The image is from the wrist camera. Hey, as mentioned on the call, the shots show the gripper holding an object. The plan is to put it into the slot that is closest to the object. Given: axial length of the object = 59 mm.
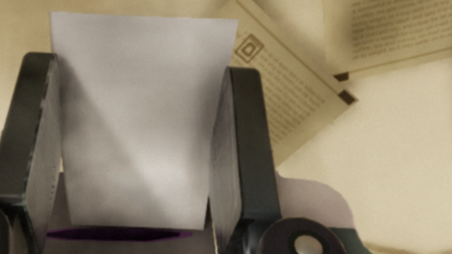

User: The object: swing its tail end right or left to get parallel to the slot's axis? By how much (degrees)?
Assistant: left, 3°
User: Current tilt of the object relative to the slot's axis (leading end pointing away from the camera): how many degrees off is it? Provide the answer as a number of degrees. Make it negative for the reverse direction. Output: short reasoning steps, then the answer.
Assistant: Leading end at (136, 227)
50 mm back along its center line: (139, 56)
If it were straight, that would be at (130, 88)
The difference has a component of 37.7 px farther from the camera
At about 3.18 px/mm, that's 37.7 / 3.18 = 11.9 mm
Its tail end leans asin(11.9 / 50) = 14° that way, so its leading end points closer to the camera
Answer: -14
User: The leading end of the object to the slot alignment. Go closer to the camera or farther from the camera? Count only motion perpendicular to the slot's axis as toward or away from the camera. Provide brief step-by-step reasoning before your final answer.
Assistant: Leading end at (136, 227), slot at (111, 234)
Gap along the axis ≈ 1.0 mm
Pushed straight in, it lands at (136, 229)
Its miss has a component of 2.3 px farther from the camera
Scale that way ≈ 3.02 px/mm
Offset = 2.3 / 3.02 = 0.8 mm
Answer: closer
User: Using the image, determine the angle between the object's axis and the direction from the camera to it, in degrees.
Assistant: 46°
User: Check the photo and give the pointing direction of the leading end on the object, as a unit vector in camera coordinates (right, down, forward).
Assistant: [-0.01, 0.78, 0.63]
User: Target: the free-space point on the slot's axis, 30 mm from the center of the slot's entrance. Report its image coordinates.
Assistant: (102, 166)
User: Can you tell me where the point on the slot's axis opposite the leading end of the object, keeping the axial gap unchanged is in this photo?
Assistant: (111, 232)
